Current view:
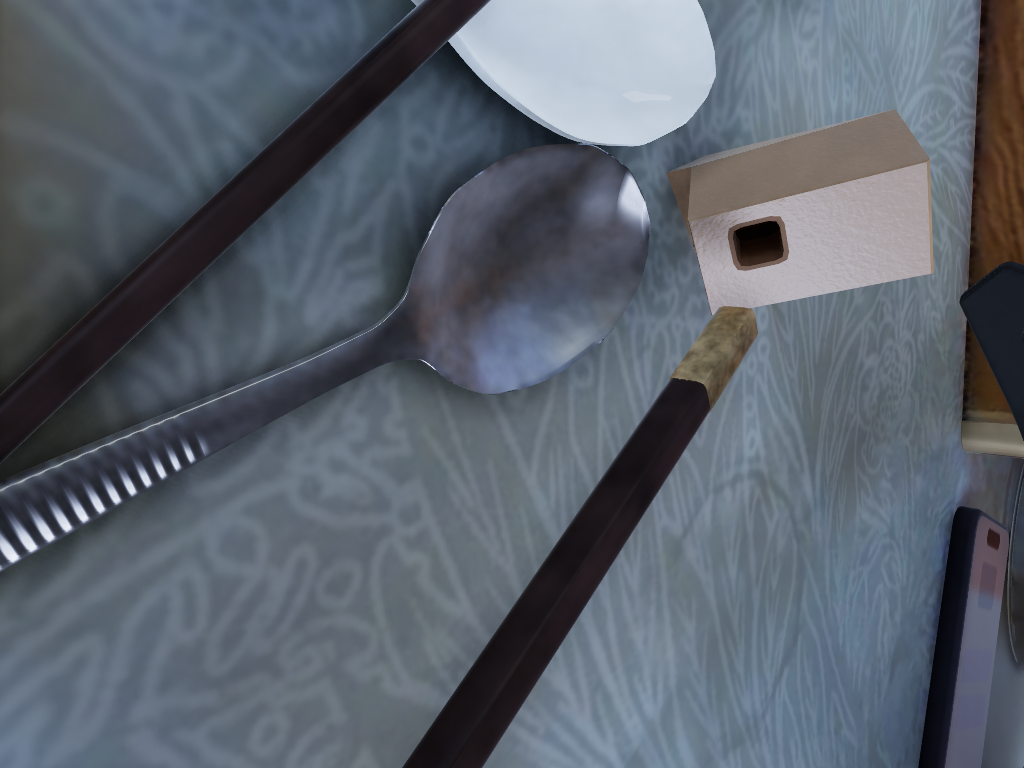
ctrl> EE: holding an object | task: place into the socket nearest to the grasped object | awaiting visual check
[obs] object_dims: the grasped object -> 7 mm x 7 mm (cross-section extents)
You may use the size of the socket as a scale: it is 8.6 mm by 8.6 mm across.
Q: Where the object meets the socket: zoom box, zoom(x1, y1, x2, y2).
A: zoom(610, 200, 880, 470)
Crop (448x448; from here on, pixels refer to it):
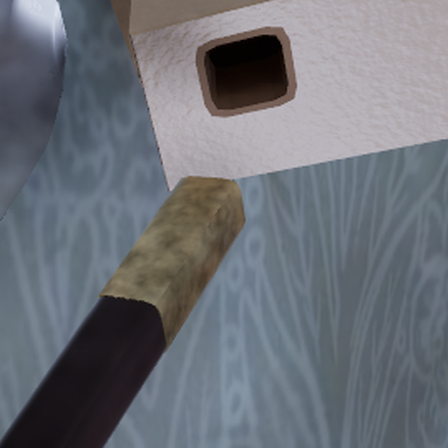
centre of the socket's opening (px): (245, 73)
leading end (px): (215, 197)
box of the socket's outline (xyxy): [200, 30, 290, 113]
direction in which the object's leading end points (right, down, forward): [0.57, -0.63, 0.52]
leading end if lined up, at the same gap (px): (252, 134)
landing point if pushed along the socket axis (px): (212, 133)

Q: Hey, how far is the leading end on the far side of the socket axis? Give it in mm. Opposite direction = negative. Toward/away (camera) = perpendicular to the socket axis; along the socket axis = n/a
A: 7.4

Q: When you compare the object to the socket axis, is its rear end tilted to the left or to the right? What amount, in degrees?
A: 23 deg left

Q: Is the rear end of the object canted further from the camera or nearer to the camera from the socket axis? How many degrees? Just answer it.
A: 3 deg further

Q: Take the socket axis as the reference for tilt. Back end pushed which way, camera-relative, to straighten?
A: Toward the camera.

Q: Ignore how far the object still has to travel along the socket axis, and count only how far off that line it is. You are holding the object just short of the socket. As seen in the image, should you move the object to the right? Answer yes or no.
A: Yes

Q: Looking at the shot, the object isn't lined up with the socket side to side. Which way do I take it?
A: Right

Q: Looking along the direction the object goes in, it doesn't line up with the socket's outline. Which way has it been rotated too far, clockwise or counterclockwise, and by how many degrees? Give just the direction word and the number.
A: clockwise 3
